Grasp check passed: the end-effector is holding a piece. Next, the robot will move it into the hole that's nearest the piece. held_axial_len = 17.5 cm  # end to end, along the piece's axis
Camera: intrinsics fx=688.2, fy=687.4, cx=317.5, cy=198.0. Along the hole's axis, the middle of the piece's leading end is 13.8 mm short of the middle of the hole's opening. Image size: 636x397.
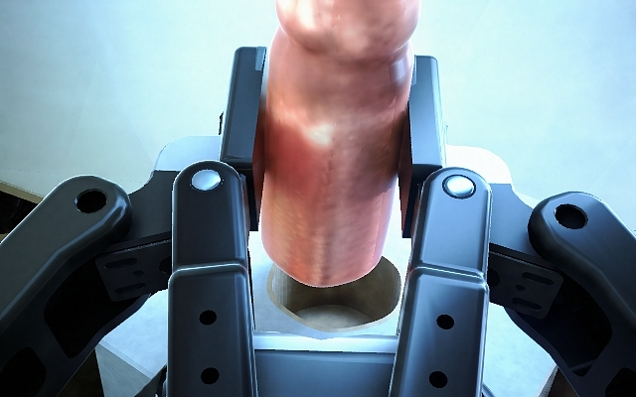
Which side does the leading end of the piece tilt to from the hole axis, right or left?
Left
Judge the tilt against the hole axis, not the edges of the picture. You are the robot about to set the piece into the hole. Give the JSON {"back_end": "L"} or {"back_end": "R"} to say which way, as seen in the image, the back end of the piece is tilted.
{"back_end": "R"}
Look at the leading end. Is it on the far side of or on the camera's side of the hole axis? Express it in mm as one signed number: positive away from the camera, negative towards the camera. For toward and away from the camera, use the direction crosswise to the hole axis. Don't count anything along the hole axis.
0
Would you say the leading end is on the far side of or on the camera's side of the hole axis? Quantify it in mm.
0 mm
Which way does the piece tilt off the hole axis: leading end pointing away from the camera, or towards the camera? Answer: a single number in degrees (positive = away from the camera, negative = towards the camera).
14
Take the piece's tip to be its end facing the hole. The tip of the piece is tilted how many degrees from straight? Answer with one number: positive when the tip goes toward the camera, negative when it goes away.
-14°
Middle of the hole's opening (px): (337, 281)
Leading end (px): (323, 242)
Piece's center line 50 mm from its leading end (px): (337, 102)
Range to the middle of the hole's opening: 19.4 cm
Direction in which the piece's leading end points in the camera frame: [-0.06, 0.65, 0.76]
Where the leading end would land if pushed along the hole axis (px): (320, 281)
